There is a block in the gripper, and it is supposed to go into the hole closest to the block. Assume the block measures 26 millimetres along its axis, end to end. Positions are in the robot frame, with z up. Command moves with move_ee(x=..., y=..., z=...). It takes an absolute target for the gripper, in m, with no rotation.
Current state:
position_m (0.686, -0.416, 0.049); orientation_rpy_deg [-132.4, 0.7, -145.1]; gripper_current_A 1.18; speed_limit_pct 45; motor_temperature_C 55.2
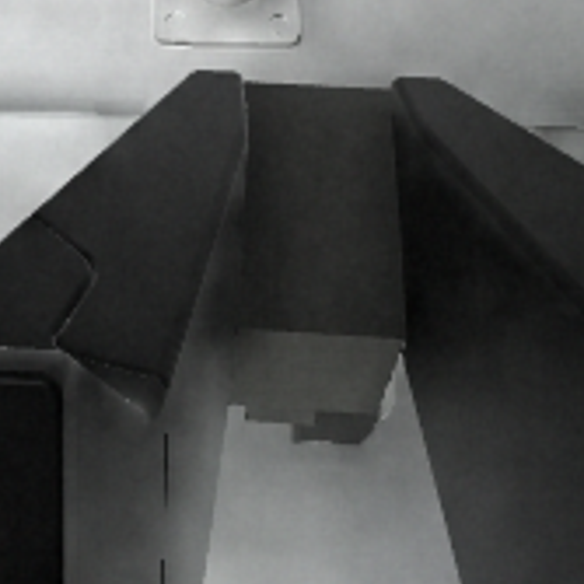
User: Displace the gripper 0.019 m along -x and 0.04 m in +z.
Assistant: move_ee(x=0.667, y=-0.416, z=0.089)

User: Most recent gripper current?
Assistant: 1.18 A
